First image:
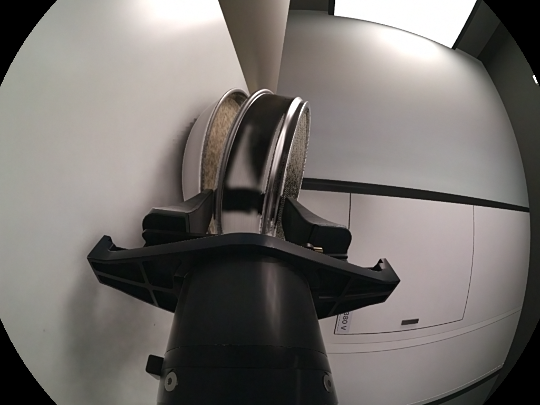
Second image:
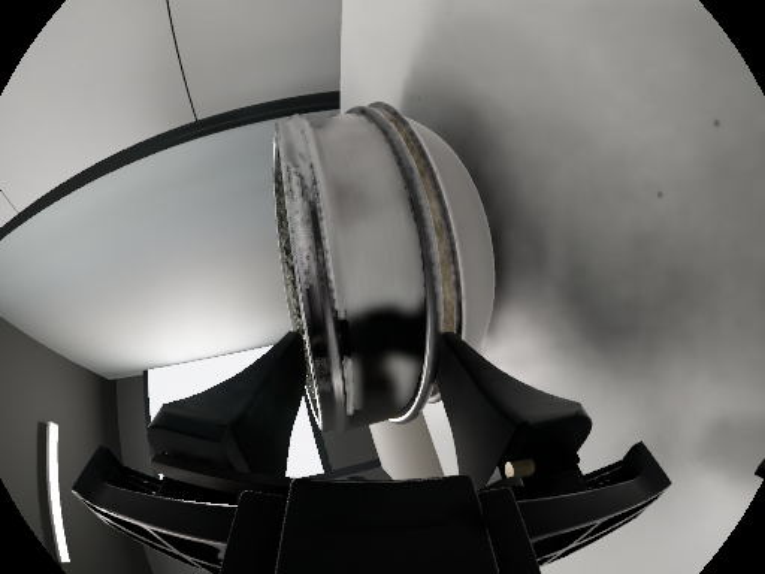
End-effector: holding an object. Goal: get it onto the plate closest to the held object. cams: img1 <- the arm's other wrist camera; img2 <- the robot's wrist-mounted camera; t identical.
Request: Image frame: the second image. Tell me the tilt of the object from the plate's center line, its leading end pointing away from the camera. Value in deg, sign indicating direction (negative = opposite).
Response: 8
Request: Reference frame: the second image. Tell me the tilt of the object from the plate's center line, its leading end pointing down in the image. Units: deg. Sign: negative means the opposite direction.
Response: 3
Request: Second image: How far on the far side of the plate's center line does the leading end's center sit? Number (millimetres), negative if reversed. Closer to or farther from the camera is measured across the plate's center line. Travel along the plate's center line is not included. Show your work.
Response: The second image: leading end at (359, 267), plate at (383, 256)
The first image: leading end at (255, 177), plate at (242, 173)
Let g be the gap along the axis, d the offset away from the second image's camera, and s the offset downward in the second image
s ≈ 4.1 mm
In the second image it looks 17.7 mm out along the axis: 0.97 g + 0.24 d = 17.7
In the first image it looks 3.6 mm across the axis (down is positive): -0.62 d - 0.79 s = 3.6
Solving: g = 21.0 mm, d = -11.0 mm
Answer: -11.0
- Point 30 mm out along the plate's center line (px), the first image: (264, 174)
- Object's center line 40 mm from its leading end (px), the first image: (287, 183)
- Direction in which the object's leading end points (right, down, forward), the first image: [-0.96, -0.22, 0.20]
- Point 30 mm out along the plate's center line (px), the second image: (343, 264)
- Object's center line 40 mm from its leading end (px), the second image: (300, 276)
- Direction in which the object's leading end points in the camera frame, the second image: [0.92, -0.16, 0.35]
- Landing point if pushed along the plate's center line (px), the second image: (388, 261)
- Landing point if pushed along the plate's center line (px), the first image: (239, 176)
